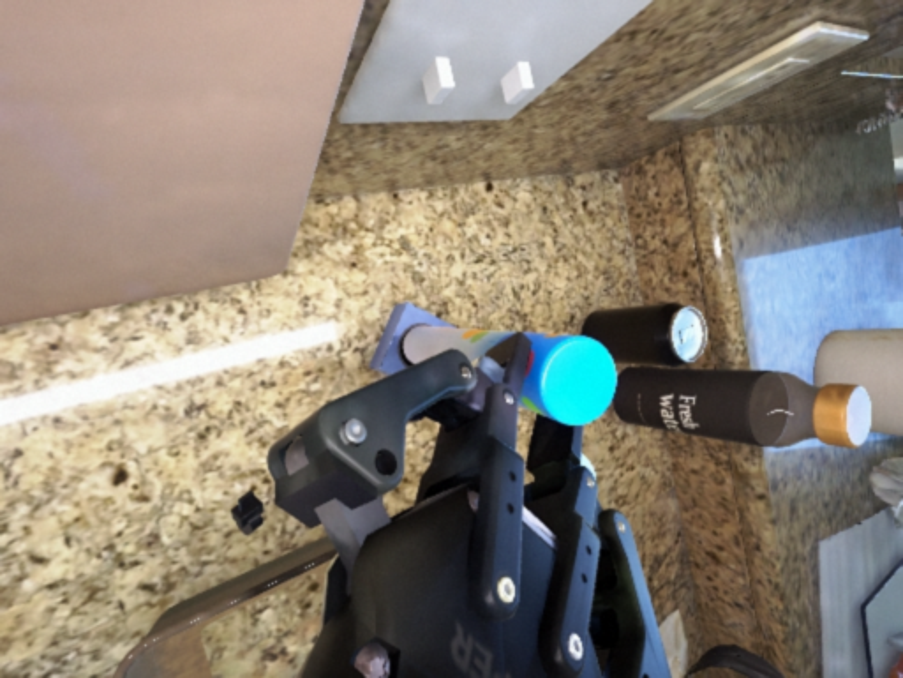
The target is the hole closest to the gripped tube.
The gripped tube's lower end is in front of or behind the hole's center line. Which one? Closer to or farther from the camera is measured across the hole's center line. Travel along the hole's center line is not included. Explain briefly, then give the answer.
Leading end at (422, 345), hole at (421, 348)
Gap along the axis ≈ 11.7 mm
Pushed straight in, it lands at (417, 345)
Its miss has a component of 4.7 px toward the viewer
Scale that way ≈ 1.03 px/mm
Offset = 4.7 / 1.03 = 4.6 mm
Final answer: in front

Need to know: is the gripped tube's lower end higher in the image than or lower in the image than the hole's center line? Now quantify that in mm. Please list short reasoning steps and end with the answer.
Leading end at (422, 345), hole at (421, 348)
Gap along the axis ≈ 11.7 mm
Pushed straight in, it lands at (417, 345)
Its miss has a component of 2.7 px toward the top of the picture
Scale that way ≈ 1.12 px/mm
Offset = 2.7 / 1.12 = 2.4 mm
Final answer: higher, 2.4 mm

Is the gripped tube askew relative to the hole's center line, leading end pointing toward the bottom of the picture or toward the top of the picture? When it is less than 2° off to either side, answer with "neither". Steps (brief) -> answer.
Leading end at (422, 345)
50 mm back along its center line: (439, 349)
If it were straight, that would be at (448, 345)
The difference has a component of 3.9 px toward the bottom of the picture
At about 1.33 px/mm, that's 3.9 / 1.33 = 2.9 mm
Its rear end leans asin(2.9 / 50) = 3° that way, so its leading end points toward the top of the picture
Final answer: up

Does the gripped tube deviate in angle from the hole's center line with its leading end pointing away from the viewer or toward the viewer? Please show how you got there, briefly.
Leading end at (422, 345)
50 mm back along its center line: (439, 349)
If it were straight, that would be at (448, 345)
The difference has a component of 9.0 px toward the viewer
At about 1.18 px/mm, that's 9.0 / 1.18 = 7.6 mm
Its rear end leans asin(7.6 / 50) = 9° that way, so its leading end points away from the viewer
Final answer: away
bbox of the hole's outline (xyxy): [400, 325, 442, 370]
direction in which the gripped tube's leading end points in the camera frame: [-0.32, -0.04, 0.95]
